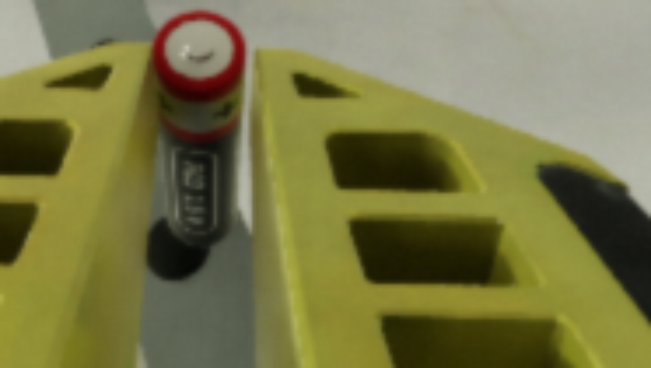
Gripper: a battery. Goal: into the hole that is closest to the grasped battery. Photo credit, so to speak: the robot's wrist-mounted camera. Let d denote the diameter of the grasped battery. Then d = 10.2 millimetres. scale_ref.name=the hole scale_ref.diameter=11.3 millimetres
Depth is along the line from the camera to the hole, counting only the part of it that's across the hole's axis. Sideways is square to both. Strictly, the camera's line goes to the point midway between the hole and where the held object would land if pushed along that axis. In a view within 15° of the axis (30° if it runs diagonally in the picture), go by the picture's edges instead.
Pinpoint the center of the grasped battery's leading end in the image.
(201, 212)
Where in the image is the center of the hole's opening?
(177, 245)
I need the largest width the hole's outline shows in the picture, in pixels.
73
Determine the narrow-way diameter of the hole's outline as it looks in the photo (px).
63
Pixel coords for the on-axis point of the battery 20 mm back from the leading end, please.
(200, 149)
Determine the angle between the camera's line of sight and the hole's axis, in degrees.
30
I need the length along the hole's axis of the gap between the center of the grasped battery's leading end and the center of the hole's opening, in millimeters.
15.8
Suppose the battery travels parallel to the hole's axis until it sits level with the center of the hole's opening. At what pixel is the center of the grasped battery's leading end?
(227, 261)
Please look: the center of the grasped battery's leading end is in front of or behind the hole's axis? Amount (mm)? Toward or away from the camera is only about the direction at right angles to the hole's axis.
7.0 mm in front
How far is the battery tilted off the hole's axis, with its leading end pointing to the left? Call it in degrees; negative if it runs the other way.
10
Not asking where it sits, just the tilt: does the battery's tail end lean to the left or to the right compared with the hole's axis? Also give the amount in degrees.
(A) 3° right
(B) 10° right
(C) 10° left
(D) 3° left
B
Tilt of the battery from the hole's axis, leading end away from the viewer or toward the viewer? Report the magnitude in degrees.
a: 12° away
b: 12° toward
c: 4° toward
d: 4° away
a
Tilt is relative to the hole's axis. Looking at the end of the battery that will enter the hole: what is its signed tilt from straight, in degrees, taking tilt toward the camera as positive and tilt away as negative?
-12°
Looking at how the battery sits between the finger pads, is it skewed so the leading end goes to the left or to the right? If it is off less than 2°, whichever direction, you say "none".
none
